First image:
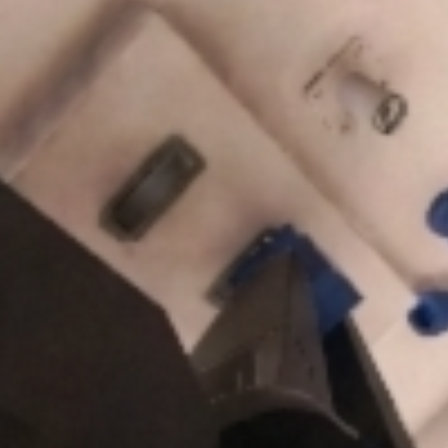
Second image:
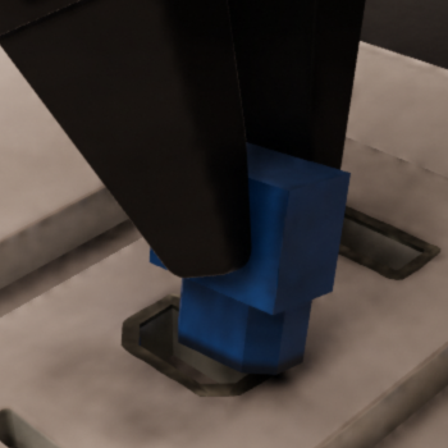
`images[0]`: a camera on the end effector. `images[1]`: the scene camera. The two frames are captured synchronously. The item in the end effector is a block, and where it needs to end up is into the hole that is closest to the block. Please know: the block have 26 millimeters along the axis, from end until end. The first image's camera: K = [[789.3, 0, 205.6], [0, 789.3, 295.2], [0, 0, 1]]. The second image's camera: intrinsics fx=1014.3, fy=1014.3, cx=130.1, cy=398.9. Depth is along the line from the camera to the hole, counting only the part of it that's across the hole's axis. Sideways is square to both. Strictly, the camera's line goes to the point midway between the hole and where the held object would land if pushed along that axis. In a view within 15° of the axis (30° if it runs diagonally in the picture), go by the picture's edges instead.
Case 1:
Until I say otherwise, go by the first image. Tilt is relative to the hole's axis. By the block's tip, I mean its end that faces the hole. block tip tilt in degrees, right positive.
6

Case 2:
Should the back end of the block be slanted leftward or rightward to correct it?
It should be slanted rightward.

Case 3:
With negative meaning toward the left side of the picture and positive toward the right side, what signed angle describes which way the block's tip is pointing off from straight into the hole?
+6°

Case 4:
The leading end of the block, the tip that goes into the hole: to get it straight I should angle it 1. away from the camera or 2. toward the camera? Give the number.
2

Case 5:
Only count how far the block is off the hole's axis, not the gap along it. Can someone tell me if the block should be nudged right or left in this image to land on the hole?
It should be nudged left.

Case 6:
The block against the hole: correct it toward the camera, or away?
away

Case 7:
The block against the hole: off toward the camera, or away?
toward the camera

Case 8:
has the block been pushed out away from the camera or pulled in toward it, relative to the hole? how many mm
pulled in toward the camera, 1.6 mm
